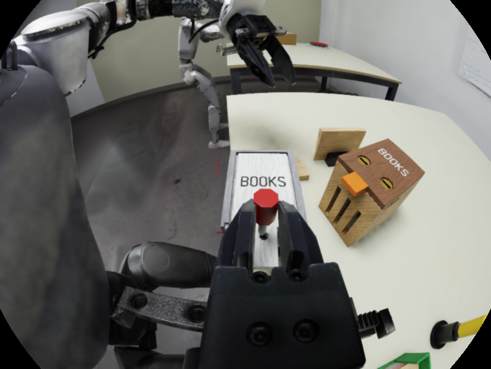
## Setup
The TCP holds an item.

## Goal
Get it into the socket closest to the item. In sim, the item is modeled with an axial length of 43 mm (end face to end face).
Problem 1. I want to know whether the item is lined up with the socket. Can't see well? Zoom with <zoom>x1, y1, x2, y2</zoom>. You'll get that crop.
<zoom>220, 180, 320, 280</zoom>
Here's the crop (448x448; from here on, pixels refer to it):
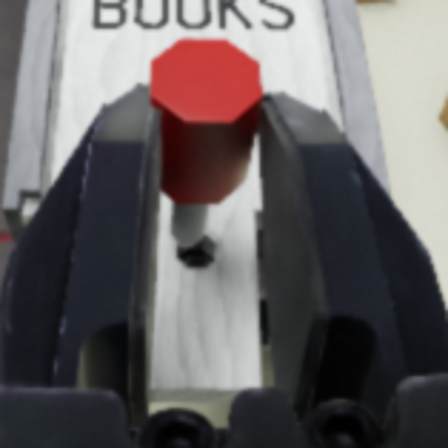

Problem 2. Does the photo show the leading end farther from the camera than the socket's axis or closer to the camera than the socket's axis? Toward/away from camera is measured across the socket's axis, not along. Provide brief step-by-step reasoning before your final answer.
Leading end at (186, 240), socket at (197, 247)
Gap along the axis ≈ 7.4 mm
Pushed straight in, it lands at (184, 258)
Its miss has a component of 11.7 px closer to the camera
Scale that way ≈ 4.93 px/mm
Offset = 11.7 / 4.93 = 2.4 mm
Final answer: Closer

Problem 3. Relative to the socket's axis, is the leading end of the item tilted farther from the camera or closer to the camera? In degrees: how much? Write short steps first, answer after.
Leading end at (186, 240)
30 mm back along its center line: (199, 136)
If it were straight, that would be at (192, 148)
The difference has a component of 12.4 px farther from the camera
At about 5.8 px/mm, that's 12.4 / 5.8 = 2.1 mm
Its top leans asin(2.1 / 30) = 4° that way, so its leading end points closer to the camera
Final answer: 4 degrees closer

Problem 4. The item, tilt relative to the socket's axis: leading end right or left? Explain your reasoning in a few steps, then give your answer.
Leading end at (186, 240)
30 mm back along its center line: (199, 136)
If it were straight, that would be at (192, 148)
The difference has a component of 5.5 px right
At about 6.88 px/mm, that's 5.5 / 6.88 = 0.8 mm
Its top leans asin(0.8 / 30) = 2° that way, so its leading end points left
Final answer: Left
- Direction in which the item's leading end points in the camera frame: [0.00, 0.71, 0.71]
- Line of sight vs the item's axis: 30 degrees
